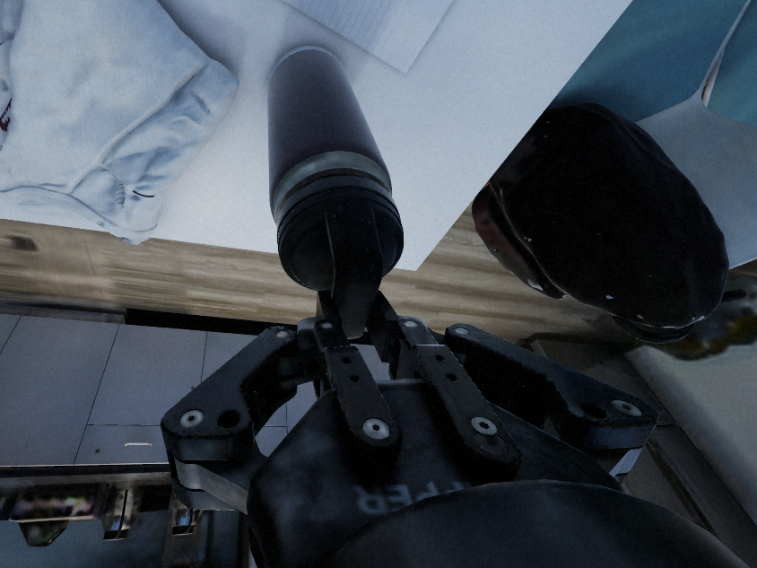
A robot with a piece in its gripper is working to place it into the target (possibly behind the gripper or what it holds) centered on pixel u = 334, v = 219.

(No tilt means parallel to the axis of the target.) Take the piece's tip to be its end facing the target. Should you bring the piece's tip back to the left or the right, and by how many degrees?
The left, 1.6°
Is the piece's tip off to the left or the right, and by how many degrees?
The right, 1.6°
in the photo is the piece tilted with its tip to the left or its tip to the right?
right
